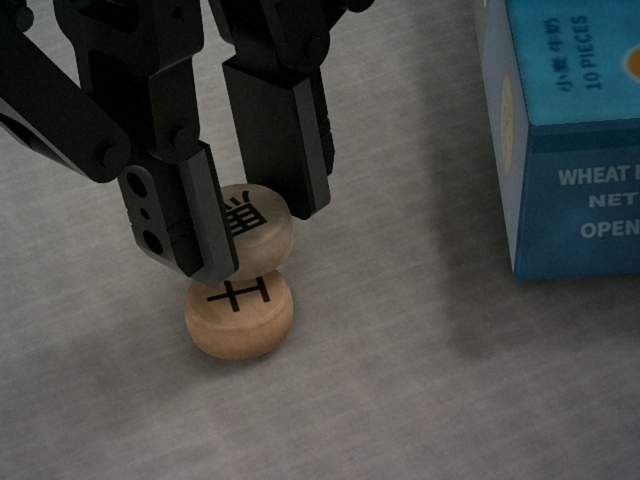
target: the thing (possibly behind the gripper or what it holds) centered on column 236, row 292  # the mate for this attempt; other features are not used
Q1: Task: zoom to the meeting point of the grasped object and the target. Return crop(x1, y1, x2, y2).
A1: crop(120, 130, 340, 350)
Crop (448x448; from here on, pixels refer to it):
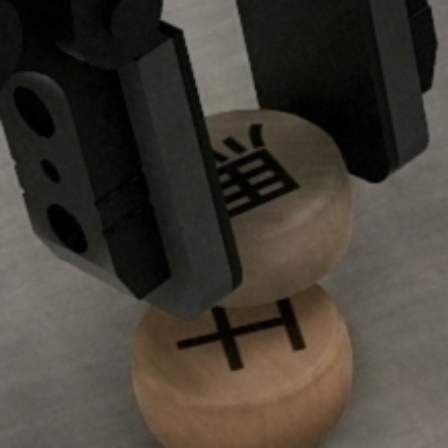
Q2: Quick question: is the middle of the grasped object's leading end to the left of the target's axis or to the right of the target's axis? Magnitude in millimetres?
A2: right, 3.2 mm
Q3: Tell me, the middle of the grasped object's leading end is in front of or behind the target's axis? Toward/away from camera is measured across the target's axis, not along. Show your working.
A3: Bottom at (249, 241), target at (236, 331)
Gap along the axis ≈ 3.0 mm
Pushed straight on, it lands at (252, 260)
Its miss has a component of 67.1 px away from the viewer
Scale that way ≈ 5.68 px/mm
Offset = 67.1 / 5.68 = 11.8 mm
So: behind
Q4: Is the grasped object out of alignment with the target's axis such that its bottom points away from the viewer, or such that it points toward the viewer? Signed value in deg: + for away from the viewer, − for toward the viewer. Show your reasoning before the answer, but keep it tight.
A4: If it were straight, the grasped object would be seen about 50° from end-on
It's seen about 50° from end-on
Its upper end leans 50 - 50 = 0°
So: 0
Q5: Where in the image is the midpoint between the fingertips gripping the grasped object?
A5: (245, 163)
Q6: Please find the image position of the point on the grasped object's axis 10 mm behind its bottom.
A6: (237, 174)
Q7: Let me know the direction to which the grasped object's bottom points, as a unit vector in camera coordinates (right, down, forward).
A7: [0.11, 0.76, 0.64]
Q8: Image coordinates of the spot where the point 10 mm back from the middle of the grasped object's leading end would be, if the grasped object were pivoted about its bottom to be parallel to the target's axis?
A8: (238, 175)
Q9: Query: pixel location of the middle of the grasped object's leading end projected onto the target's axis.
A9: (233, 312)
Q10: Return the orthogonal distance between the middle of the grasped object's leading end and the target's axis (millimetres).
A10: 12.2 mm
